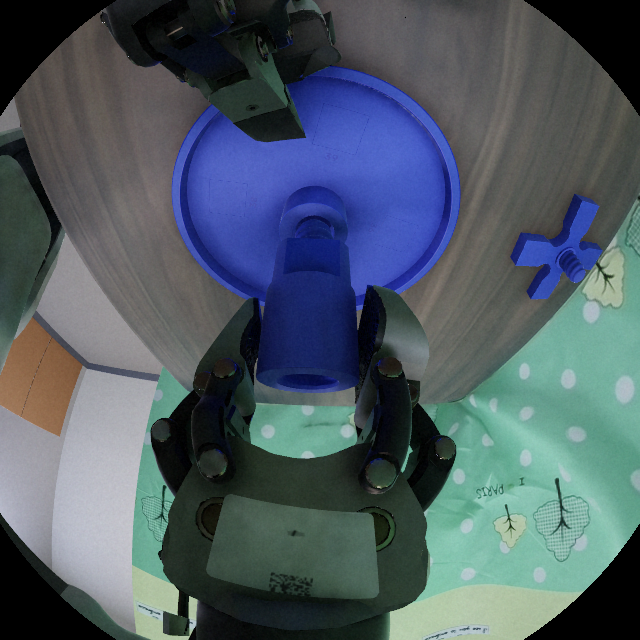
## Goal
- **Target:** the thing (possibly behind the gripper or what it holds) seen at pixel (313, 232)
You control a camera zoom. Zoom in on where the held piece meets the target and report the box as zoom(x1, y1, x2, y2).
zoom(210, 170, 390, 350)
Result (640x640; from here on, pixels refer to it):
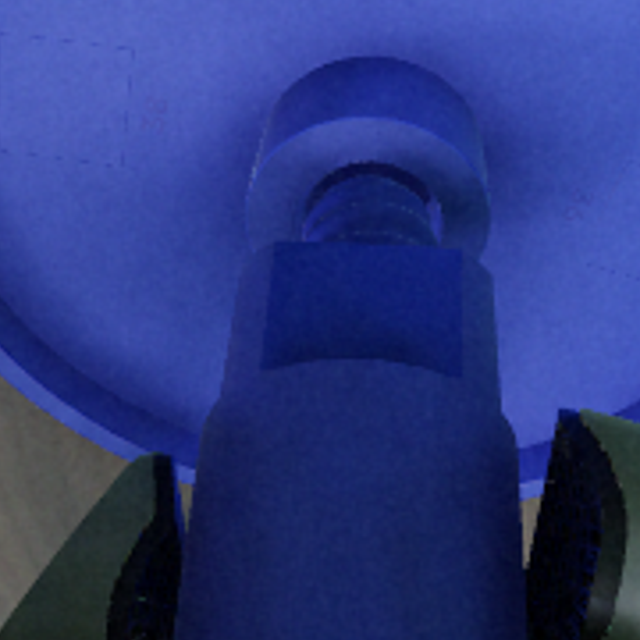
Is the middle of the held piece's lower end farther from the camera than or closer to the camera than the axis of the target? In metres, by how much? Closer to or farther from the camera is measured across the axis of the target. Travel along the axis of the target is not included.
0.0060 m closer
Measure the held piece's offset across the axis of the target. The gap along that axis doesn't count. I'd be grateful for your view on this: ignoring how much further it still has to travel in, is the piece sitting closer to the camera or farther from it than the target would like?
closer
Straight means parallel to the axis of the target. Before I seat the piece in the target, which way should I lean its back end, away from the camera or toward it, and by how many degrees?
Toward the camera, by 9 degrees.
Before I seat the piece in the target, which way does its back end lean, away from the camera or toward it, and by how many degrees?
Away from the camera, by 9 degrees.
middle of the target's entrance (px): (368, 223)
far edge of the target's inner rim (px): (364, 281)
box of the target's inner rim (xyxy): [295, 160, 442, 280]
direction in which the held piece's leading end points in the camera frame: [0.02, -0.88, 0.47]
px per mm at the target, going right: 5.7
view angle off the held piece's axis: 42°
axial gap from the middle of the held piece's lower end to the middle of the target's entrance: 0.0052 m
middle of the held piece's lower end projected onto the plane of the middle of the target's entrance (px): (371, 195)
